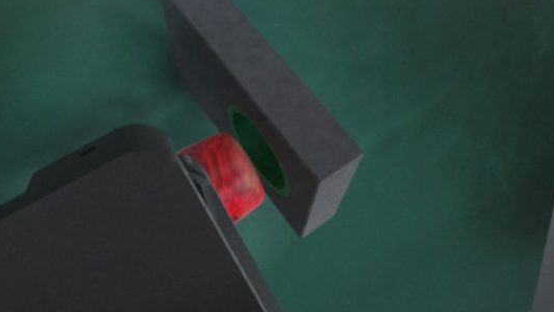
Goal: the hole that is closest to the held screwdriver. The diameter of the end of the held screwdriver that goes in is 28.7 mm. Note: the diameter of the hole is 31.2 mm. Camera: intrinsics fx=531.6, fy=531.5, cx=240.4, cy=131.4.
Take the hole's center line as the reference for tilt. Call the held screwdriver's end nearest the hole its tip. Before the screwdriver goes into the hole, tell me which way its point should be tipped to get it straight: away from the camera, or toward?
Away
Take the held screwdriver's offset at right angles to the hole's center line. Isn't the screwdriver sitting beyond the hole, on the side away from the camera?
No
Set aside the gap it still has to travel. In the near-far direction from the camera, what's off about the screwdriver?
It's too near the camera.
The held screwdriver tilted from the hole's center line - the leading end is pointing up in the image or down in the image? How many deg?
Down, 2.5°
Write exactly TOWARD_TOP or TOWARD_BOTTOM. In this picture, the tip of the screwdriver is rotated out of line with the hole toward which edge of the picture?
TOWARD_BOTTOM
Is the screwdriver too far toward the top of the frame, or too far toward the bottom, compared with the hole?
Too far toward the bottom
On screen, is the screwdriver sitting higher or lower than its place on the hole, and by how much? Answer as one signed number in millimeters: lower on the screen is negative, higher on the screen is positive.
-1.7 mm
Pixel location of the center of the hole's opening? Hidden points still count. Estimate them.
(257, 151)
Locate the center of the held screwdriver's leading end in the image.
(246, 164)
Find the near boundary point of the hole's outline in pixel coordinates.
(267, 144)
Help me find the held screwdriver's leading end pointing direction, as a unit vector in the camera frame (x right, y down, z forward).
[0.86, -0.49, 0.17]
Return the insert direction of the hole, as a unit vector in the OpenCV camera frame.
[0.82, -0.52, 0.24]
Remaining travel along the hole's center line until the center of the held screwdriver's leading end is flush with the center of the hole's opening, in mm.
7.4 mm
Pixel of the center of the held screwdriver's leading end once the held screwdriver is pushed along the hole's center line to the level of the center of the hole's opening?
(265, 152)
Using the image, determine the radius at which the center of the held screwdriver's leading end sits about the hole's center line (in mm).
7.6 mm
